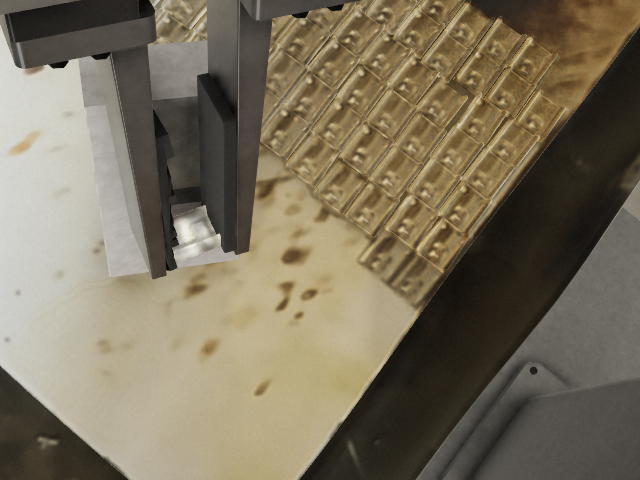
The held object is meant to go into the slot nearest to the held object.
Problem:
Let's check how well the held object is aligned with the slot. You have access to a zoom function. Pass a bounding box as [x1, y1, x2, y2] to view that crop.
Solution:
[120, 160, 250, 290]
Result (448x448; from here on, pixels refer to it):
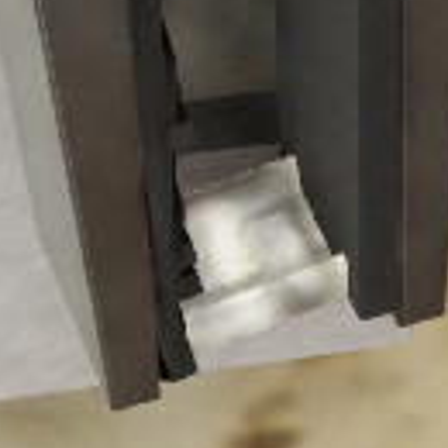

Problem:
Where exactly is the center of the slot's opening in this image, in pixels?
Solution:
(197, 126)

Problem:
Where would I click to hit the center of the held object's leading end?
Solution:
(212, 199)

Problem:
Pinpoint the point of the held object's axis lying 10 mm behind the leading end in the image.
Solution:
(253, 286)

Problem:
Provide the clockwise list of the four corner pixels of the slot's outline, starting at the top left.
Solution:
(86, 113), (303, 87), (304, 139), (90, 166)

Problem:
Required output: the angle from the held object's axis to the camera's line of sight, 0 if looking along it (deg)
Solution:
49°

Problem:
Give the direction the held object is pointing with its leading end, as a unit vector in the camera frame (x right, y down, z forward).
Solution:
[-0.41, -0.70, 0.58]

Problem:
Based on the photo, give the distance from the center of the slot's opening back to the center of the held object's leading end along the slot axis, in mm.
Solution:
8.0 mm

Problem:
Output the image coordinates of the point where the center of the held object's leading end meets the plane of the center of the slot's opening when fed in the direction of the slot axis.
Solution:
(197, 127)

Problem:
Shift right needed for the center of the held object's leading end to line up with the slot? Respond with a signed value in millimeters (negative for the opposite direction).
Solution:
-0.1

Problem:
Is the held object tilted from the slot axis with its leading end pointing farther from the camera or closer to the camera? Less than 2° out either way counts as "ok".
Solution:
ok

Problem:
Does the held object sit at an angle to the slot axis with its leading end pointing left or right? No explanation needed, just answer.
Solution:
left

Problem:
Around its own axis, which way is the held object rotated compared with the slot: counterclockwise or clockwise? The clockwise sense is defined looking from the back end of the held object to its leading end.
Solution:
counterclockwise

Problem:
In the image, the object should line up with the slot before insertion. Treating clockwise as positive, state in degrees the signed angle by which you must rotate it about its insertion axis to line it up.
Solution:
+9°

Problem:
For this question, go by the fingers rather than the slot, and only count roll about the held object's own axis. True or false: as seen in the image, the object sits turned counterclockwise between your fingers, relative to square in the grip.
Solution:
True

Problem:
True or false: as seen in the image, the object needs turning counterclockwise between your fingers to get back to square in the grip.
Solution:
False

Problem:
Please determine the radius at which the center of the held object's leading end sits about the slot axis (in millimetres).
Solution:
0.1 mm
